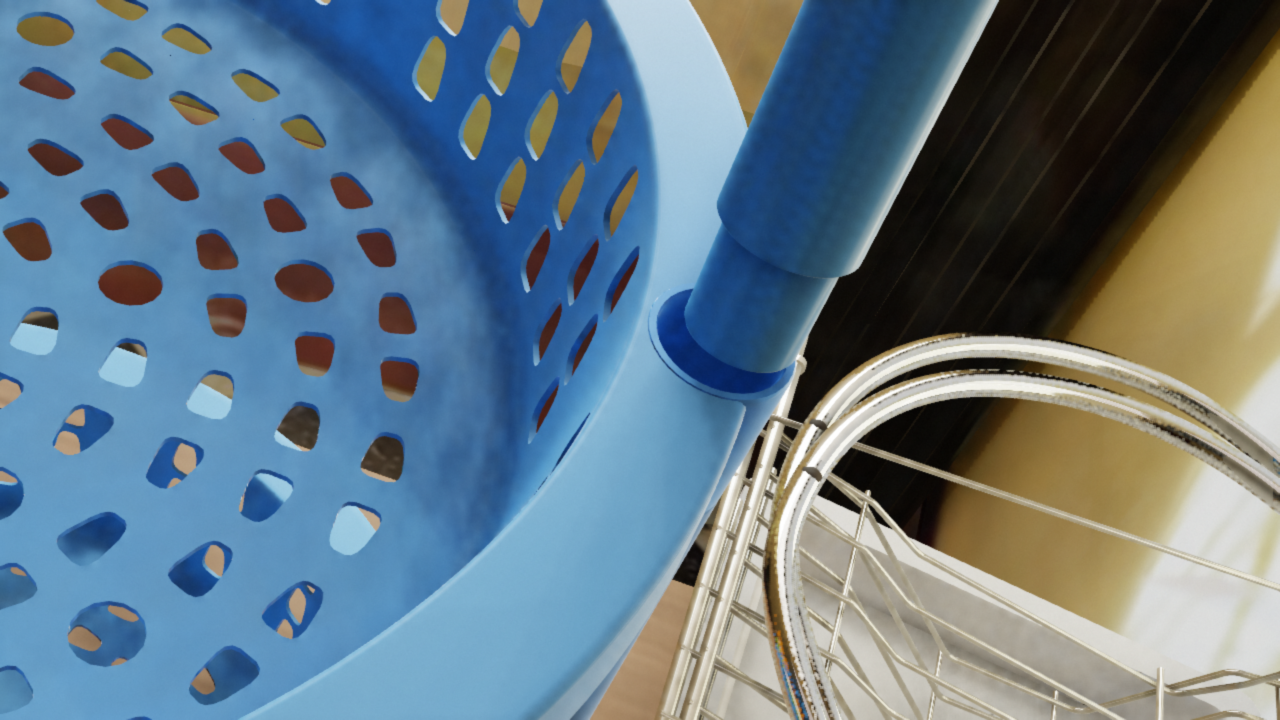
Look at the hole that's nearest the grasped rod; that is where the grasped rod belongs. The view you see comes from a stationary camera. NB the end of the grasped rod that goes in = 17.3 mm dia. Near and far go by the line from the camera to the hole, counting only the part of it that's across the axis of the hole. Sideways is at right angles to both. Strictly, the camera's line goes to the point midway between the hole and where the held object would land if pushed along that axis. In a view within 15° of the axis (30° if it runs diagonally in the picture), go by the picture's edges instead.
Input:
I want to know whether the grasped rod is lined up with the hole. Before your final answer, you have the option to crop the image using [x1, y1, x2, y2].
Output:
[570, 20, 1050, 500]
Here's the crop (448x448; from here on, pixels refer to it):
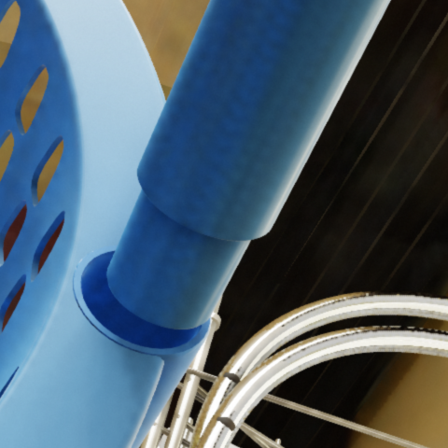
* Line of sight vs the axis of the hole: 48°
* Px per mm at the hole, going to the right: 6.5
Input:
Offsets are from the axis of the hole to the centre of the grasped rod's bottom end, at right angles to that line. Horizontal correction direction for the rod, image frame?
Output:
left
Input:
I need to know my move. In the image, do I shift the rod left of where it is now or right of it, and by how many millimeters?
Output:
Left of it, 1.8 mm
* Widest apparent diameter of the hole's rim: 127 px
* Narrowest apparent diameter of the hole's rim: 85 px
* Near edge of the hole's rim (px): (121, 337)
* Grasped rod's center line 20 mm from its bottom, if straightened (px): (207, 201)
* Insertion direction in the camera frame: [-0.30, 0.65, 0.70]
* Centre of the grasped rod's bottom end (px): (158, 294)
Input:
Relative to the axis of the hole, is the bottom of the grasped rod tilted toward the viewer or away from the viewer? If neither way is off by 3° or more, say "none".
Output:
Toward
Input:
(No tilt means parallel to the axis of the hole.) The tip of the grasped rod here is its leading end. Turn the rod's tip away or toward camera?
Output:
away
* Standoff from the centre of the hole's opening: 2.0 mm
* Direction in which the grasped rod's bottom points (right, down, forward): [-0.33, 0.76, 0.56]
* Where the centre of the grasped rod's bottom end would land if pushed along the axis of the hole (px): (153, 302)
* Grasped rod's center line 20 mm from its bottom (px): (209, 187)
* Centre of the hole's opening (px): (142, 298)
